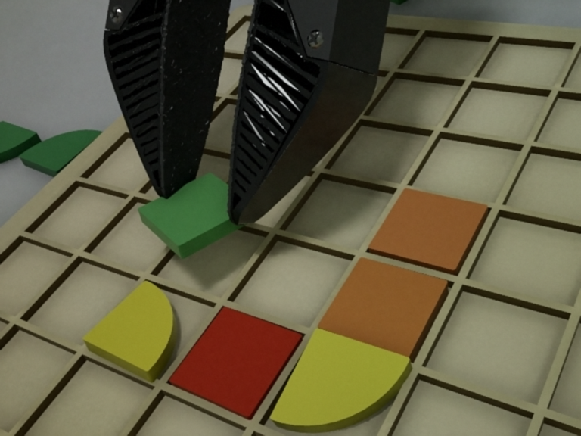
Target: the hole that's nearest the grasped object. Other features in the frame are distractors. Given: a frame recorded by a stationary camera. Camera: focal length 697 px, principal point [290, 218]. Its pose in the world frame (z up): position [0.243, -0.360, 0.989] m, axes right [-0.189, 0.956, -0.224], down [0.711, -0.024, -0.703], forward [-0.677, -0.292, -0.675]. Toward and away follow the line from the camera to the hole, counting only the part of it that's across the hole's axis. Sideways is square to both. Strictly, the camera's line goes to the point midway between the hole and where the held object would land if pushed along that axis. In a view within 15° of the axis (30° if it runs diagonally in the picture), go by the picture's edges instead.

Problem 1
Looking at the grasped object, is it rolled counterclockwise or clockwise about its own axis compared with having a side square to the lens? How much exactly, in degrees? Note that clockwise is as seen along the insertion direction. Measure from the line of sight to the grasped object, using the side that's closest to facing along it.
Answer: 21 deg counterclockwise
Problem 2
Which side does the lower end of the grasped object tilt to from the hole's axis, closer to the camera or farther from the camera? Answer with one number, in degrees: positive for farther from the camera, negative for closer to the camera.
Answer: -5
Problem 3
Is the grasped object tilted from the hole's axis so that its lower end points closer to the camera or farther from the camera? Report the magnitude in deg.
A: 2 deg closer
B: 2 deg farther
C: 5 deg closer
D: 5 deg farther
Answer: C
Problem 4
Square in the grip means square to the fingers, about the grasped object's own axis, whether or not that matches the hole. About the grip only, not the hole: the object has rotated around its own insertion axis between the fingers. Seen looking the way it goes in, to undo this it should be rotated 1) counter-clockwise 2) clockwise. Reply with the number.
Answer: 1
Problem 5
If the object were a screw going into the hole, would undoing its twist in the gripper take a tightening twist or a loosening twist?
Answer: It would take a loosening twist of 18 degrees.
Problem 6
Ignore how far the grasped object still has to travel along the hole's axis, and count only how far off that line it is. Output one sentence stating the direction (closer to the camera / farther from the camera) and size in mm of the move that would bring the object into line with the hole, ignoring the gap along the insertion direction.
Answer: Move it 2 mm closer to the camera.
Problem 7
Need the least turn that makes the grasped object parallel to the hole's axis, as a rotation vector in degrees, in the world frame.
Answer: [3, 8, 0]
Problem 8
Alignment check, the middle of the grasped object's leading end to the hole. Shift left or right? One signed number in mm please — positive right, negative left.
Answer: -1
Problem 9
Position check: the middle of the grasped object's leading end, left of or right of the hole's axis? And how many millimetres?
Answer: 1 mm right
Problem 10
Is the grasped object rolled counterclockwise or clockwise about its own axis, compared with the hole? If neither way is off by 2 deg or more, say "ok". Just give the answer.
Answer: clockwise
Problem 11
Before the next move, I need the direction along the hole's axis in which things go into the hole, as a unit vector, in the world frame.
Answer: [0.00, 0.00, -1.00]
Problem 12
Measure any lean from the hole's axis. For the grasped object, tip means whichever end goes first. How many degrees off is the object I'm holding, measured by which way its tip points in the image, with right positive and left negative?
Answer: -7°
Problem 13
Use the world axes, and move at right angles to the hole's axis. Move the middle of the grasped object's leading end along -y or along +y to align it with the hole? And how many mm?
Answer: 0 mm
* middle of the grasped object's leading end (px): [199, 219]
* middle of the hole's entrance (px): [209, 253]
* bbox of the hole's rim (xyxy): [149, 213, 270, 298]
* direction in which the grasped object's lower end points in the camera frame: [0.15, 0.80, 0.58]
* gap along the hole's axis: 13 mm
